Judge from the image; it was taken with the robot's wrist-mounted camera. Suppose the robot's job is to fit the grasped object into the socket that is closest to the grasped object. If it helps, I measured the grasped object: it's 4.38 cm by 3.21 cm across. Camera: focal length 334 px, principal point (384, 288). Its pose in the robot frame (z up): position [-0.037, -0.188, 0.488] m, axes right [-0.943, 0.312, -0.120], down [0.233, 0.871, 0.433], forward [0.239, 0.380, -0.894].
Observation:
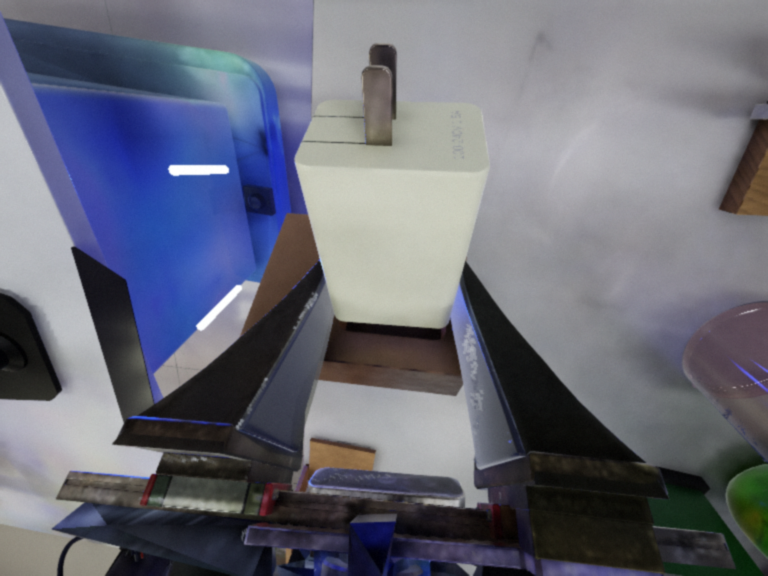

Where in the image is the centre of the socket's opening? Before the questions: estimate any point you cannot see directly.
(394, 300)
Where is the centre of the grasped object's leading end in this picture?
(393, 290)
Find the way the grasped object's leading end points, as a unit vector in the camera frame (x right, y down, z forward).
[0.02, 0.60, 0.80]
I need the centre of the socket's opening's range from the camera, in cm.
14.5 cm
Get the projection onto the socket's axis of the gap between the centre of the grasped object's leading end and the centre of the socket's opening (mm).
11.6 mm
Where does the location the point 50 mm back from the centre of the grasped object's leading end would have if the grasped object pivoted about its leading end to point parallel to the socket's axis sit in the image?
(393, 194)
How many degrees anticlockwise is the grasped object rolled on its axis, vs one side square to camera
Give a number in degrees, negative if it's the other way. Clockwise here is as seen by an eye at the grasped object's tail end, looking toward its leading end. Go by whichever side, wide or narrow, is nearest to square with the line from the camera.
-4
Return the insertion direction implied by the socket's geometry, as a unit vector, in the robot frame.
[0.30, 0.79, -0.53]
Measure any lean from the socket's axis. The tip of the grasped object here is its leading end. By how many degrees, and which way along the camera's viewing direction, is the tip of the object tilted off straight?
5° toward the camera
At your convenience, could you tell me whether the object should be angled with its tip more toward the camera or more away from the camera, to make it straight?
Away
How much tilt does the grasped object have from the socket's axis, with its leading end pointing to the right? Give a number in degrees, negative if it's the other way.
0
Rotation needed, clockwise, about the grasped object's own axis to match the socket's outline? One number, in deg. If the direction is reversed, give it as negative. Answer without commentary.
2
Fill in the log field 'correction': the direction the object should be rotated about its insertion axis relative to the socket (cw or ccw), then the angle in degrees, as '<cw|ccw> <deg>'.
cw 2
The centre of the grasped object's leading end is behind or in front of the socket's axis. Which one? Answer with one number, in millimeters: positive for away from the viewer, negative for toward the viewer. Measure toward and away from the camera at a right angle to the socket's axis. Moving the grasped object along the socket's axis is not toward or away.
-2.0
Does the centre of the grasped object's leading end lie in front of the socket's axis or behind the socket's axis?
In front
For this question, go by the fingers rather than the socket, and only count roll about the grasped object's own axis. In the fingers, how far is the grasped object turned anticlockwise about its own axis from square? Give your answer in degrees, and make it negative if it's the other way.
-1
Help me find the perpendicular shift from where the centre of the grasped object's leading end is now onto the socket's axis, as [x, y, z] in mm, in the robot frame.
[-0.6, -1.0, -1.8]
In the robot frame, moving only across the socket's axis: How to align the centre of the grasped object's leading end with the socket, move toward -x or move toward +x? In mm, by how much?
-x, 0.6 mm
